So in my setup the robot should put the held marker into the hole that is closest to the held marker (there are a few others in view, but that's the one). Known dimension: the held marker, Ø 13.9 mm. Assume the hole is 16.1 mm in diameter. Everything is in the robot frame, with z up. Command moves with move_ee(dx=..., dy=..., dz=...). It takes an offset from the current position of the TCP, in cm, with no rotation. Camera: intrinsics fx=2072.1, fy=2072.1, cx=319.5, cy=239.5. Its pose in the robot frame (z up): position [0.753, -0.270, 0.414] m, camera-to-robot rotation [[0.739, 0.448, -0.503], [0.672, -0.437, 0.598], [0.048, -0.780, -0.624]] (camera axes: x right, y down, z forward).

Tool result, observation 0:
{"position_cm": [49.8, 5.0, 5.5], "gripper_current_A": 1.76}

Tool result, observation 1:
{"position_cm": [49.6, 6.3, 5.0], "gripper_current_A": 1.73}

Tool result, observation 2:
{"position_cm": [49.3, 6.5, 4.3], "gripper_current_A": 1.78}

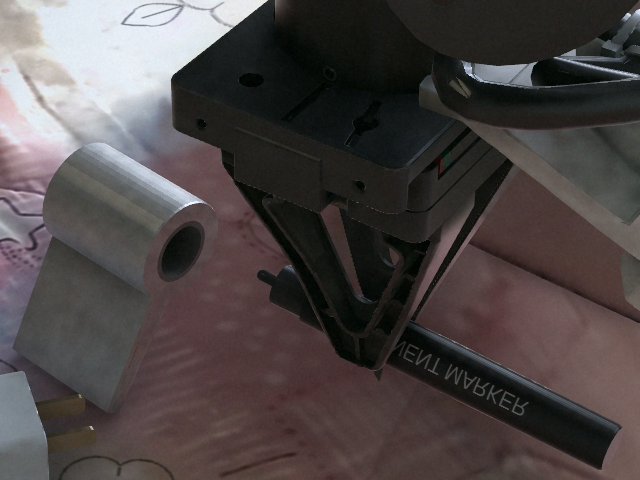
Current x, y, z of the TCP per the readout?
[49.3, 6.5, 4.3]

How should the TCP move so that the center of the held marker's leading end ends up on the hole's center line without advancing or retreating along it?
move_ee(dx=0.0, dy=-0.6, dz=-0.3)

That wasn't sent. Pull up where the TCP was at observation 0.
[49.8, 5.0, 5.5]
